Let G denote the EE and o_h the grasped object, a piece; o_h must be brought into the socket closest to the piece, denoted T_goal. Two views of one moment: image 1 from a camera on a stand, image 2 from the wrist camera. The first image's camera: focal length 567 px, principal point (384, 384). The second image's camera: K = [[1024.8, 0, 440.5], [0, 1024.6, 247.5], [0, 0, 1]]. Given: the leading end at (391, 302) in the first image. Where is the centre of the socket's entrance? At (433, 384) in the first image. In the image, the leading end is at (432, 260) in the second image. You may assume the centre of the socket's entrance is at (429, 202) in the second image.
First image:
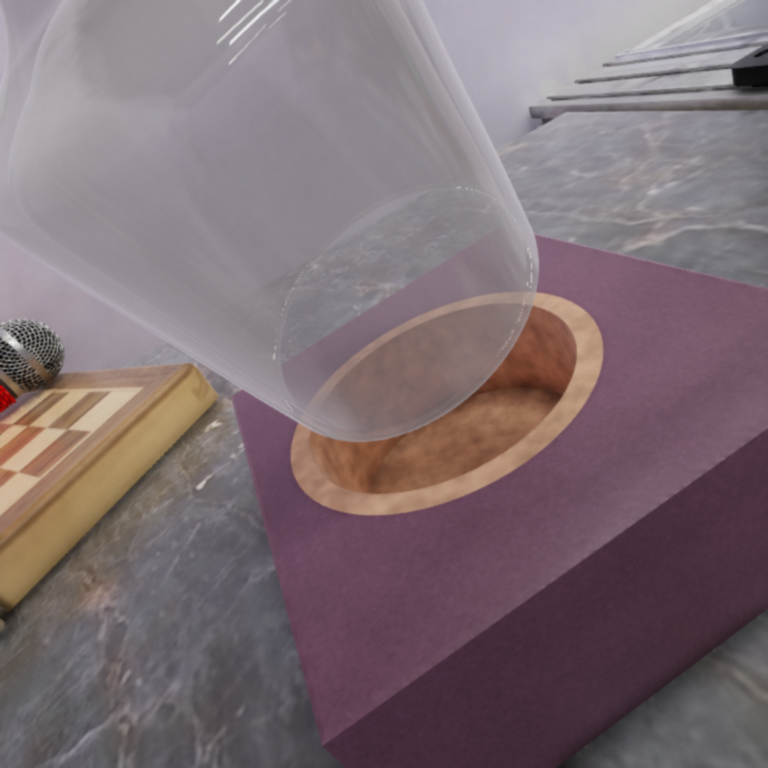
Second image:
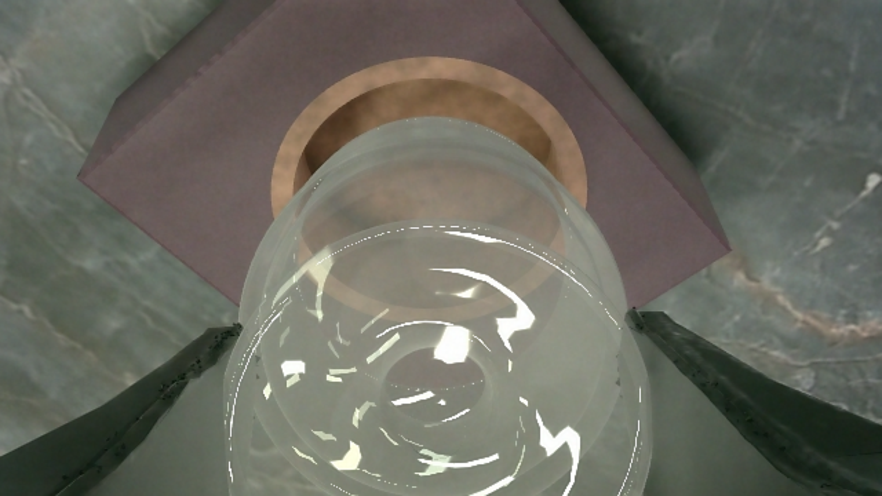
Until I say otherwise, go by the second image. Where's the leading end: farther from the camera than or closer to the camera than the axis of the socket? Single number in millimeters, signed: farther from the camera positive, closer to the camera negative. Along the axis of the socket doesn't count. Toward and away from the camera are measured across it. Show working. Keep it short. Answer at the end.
The second image: leading end at (432, 260), socket at (429, 202)
The first image: leading end at (391, 302), socket at (433, 384)
Let g be the gap along the axis, d the offset away from the second image's camera, and s the offset to the right in the second image
s ≈ 0.1 mm
In the second image it looks 13.7 mm out along the axis: 0.54 g + 0.84 d = 13.7
In the first image it looks 20.9 mm out along the axis: 0.85 g + 0.46 d + 0.24 s = 20.9
Solving: g = 24.1 mm, d = 0.8 mm
Answer: +0.8
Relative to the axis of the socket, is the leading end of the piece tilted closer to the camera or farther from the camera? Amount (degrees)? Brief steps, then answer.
If it were straight, the piece would be seen about 36° from end-on
It's seen about 12° from end-on
Its rear end leans 36 - 12 = 24° closer to the camera, so its leading end points farther from the camera
Answer: 24 deg farther
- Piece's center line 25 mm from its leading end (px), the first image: (327, 232)
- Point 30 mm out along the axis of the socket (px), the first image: (379, 282)
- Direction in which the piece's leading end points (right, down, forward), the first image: [0.51, 0.43, 0.75]
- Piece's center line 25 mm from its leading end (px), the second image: (432, 284)
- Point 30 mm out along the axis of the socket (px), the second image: (432, 272)
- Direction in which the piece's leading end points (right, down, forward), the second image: [-0.01, -0.19, 0.98]
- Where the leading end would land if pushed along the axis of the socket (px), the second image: (430, 204)
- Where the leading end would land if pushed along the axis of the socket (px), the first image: (433, 383)
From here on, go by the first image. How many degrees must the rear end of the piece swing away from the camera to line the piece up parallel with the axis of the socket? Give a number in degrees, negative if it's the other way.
+22
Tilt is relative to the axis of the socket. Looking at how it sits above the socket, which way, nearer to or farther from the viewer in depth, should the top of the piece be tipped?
Away from the viewer
